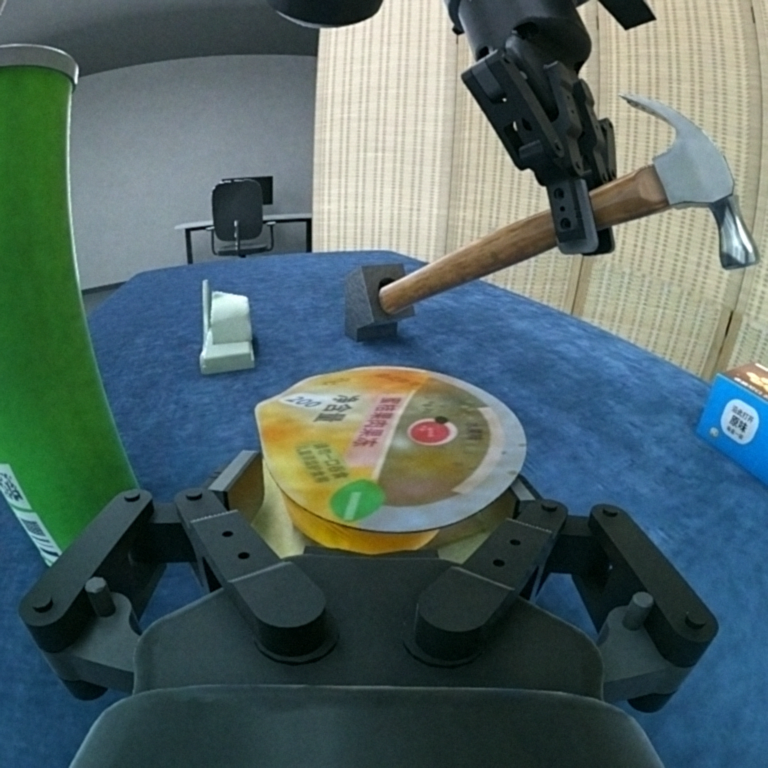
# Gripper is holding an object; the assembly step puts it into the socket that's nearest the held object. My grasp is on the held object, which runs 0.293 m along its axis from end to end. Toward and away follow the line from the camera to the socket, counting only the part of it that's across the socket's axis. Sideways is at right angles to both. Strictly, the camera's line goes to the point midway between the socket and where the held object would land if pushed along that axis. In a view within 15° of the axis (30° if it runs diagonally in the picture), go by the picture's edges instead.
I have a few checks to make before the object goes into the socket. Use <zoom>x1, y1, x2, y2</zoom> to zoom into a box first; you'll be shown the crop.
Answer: <zoom>350, 250, 460, 360</zoom>
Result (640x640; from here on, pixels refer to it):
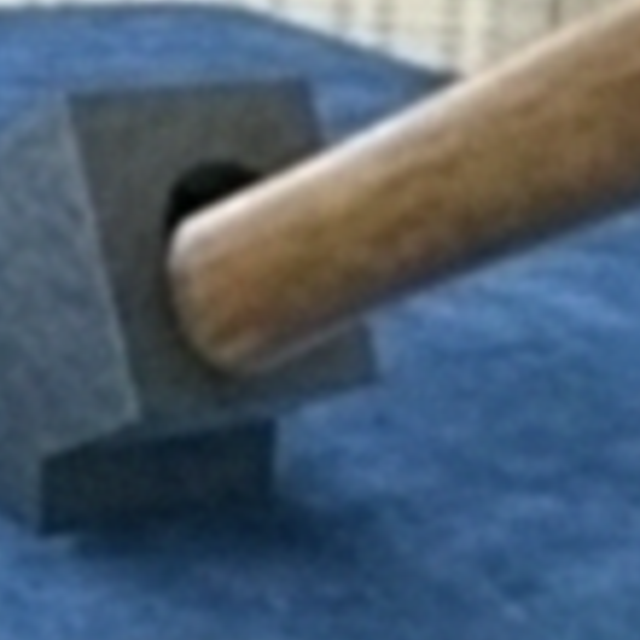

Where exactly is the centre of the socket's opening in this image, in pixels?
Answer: (236, 253)

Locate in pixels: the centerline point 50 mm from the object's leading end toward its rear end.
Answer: (405, 208)

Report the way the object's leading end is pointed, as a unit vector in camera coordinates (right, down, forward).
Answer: [-0.51, 0.07, 0.86]

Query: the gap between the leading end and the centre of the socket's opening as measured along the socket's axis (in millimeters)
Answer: 3 mm

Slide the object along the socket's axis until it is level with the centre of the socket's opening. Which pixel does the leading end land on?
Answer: (214, 300)

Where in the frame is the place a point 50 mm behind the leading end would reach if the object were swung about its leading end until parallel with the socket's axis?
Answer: (406, 212)

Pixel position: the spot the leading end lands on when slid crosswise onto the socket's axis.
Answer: (245, 249)

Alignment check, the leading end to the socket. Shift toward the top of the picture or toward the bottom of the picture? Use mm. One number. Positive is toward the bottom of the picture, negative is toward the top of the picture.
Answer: -5

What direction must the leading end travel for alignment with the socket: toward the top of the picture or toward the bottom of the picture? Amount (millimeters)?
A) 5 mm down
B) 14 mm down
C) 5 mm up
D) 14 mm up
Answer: C

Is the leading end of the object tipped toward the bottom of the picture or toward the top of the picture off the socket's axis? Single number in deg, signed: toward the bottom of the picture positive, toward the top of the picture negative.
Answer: 1

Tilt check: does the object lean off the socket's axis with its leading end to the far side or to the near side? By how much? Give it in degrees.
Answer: 0°

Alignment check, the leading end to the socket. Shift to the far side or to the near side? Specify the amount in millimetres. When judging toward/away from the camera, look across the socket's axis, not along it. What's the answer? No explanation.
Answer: Far side, 8 mm

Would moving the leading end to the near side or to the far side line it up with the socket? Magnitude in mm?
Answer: Far side, 8 mm
